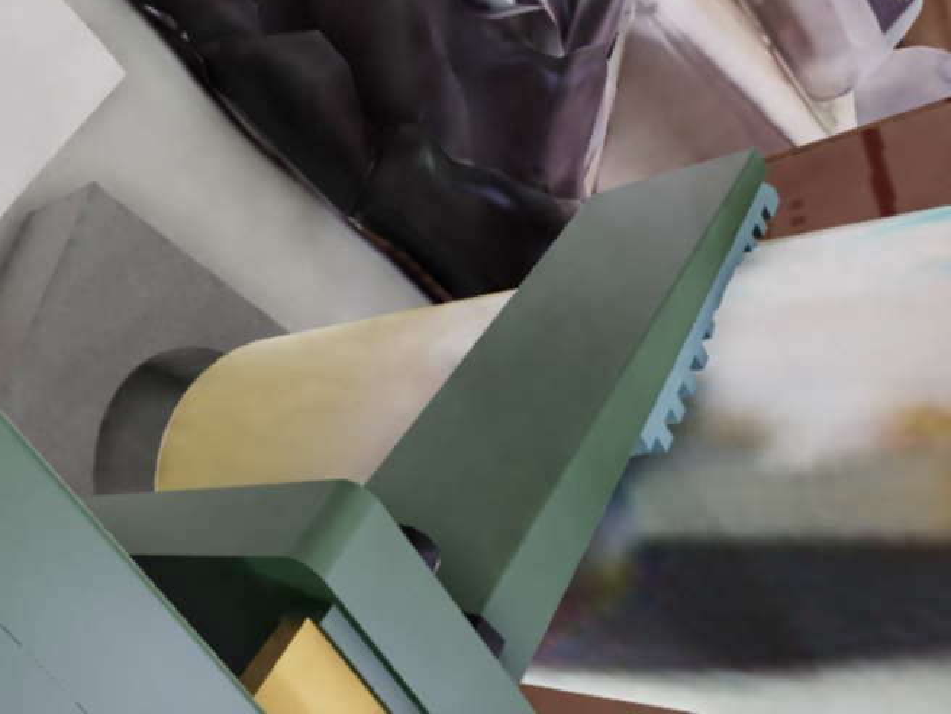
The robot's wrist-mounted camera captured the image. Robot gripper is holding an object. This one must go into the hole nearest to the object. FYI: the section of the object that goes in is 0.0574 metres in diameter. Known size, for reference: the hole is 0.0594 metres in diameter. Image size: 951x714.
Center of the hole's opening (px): (209, 480)
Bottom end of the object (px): (275, 484)
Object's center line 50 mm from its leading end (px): (461, 484)
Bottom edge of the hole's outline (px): (229, 620)
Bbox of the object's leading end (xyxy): [150, 345, 379, 629]
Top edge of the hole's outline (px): (190, 345)
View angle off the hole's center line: 42 degrees
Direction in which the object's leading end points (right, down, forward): [-0.69, 0.13, 0.72]
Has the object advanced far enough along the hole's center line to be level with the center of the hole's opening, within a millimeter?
No
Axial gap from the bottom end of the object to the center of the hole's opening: 24.8 mm
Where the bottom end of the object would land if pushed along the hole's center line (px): (192, 498)
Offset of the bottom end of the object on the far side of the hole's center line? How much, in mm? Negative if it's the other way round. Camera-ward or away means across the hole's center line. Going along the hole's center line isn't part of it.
-5.5
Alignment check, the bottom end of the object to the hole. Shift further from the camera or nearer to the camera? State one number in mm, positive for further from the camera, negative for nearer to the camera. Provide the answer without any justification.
5.5
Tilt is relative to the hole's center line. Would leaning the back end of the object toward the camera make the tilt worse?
Yes
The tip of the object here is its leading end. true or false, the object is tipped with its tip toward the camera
false
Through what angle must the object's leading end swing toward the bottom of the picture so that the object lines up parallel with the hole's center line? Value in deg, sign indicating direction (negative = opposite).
6
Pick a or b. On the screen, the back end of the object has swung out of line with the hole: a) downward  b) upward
a
